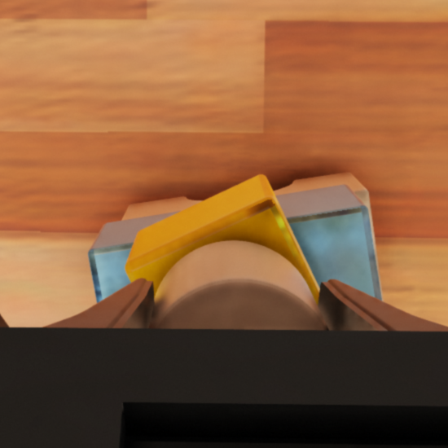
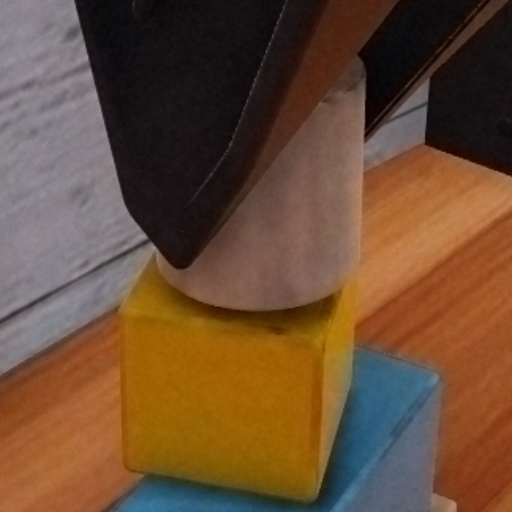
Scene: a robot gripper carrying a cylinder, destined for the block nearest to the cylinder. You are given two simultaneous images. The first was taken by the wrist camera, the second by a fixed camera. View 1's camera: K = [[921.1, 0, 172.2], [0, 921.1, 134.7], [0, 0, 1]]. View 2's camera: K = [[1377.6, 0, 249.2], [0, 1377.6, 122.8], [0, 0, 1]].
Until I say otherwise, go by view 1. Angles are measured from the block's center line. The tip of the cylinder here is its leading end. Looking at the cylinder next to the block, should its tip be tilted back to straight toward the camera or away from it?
Its tip should be tilted back toward the camera.

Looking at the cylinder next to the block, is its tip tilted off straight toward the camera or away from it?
Its tip is tilted off away from the camera.

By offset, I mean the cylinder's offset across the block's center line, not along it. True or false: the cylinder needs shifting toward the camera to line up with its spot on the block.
True
